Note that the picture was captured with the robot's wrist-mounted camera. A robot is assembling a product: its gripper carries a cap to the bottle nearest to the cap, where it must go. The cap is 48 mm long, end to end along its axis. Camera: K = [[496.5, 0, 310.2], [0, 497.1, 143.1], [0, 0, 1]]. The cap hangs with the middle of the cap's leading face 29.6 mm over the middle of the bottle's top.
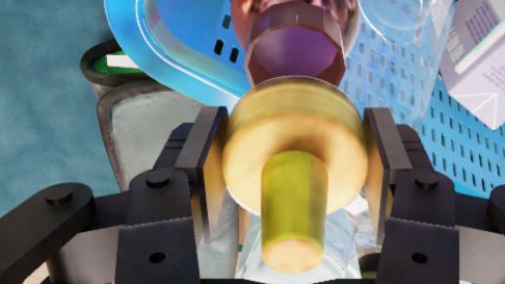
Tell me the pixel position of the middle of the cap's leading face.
[295, 130]
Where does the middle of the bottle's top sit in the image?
[294, 68]
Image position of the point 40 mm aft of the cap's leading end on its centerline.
[293, 231]
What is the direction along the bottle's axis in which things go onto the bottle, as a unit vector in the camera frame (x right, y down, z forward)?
[-0.02, -0.68, 0.73]
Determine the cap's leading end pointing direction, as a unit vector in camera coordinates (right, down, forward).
[-0.01, -0.64, 0.77]
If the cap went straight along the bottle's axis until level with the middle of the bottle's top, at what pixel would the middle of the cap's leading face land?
[296, 74]
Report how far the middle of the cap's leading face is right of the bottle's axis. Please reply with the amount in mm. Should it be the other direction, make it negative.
0.6
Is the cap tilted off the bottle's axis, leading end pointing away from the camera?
yes
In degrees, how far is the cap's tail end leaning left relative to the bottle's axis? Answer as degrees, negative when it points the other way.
1
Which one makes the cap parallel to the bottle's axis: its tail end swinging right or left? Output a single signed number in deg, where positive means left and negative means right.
-1
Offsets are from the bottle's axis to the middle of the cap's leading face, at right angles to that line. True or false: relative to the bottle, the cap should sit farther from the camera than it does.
False
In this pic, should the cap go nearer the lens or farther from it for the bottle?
Nearer
